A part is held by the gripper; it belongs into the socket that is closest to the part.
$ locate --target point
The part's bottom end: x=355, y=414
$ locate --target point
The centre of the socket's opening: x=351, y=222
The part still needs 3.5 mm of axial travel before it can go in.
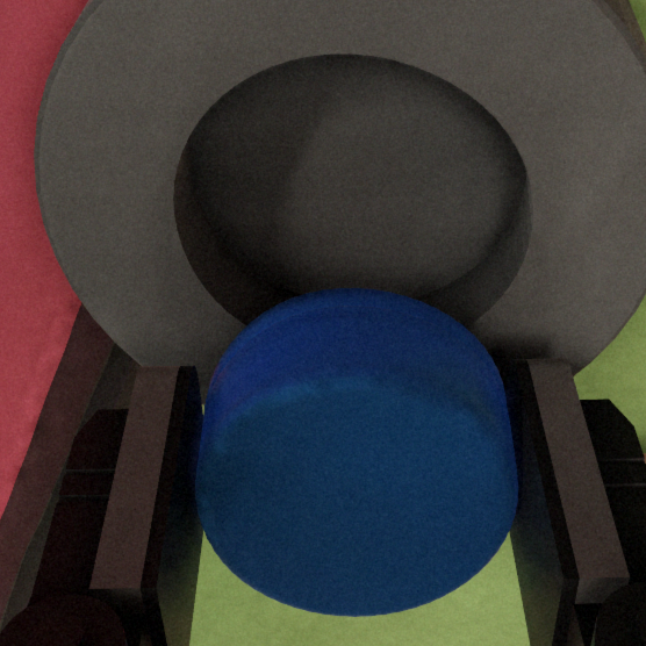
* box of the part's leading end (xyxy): [207, 284, 505, 526]
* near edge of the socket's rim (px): x=365, y=53
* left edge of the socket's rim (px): x=171, y=205
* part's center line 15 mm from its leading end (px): x=356, y=486
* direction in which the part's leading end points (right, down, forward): [0.00, -0.55, 0.83]
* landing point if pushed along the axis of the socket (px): x=357, y=396

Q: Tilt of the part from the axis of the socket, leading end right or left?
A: left

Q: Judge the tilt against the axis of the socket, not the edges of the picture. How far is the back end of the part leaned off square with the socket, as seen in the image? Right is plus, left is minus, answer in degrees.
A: 3.0°

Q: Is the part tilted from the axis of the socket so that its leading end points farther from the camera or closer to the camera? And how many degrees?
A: farther, 7.8°

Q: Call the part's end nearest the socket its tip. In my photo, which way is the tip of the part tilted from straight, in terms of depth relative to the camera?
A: Away from the camera

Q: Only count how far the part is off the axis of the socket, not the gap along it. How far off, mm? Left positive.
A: -2.8 mm

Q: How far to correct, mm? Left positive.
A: 2.8 mm

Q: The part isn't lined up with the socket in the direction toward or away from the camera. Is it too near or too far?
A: Too far

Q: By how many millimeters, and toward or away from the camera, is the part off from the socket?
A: 28.5 mm away from the camera.
